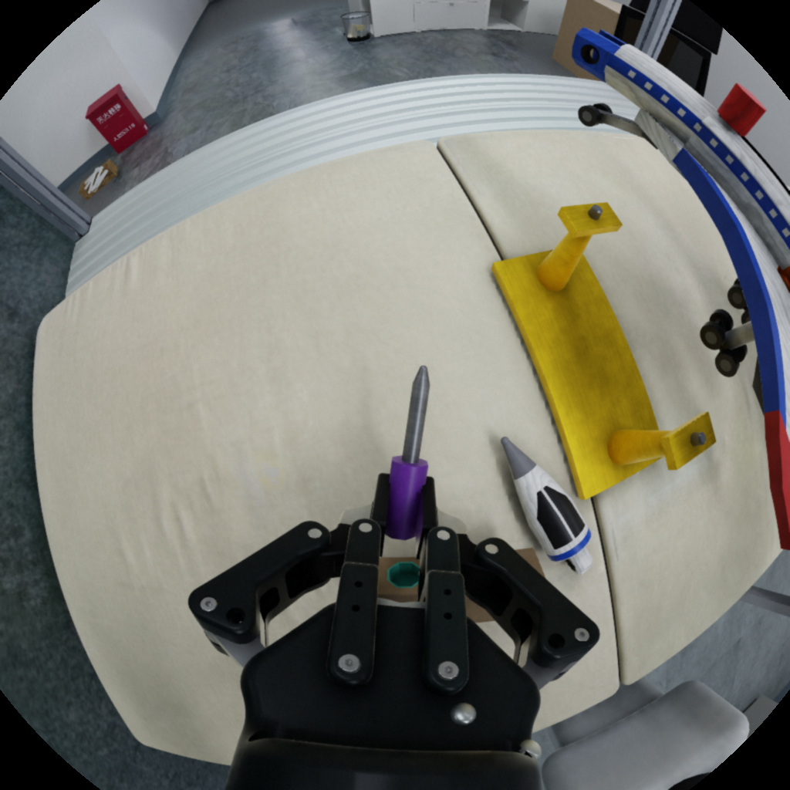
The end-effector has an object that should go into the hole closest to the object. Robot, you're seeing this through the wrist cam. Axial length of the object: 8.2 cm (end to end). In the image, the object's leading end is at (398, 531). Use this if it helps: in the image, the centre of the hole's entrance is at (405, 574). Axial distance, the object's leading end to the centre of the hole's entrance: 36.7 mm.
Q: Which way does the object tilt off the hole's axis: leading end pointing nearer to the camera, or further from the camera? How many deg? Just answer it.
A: 14° nearer

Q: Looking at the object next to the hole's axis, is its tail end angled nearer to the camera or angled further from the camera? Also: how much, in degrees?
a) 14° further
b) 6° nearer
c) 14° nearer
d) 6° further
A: a

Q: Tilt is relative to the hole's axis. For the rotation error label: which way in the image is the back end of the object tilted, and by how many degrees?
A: Right, 11°

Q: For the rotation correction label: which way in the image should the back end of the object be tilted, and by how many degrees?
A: Left, 11°

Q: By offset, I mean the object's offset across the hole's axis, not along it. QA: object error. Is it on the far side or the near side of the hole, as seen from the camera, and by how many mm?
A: Near side, 2.4 mm

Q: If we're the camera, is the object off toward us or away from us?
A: toward us

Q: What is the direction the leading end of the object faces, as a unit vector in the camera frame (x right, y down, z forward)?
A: [-0.13, 0.99, 0.09]

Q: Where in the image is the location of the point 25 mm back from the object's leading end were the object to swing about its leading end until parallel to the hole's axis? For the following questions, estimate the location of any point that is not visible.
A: (396, 491)

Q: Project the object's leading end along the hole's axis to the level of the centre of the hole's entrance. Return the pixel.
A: (401, 577)
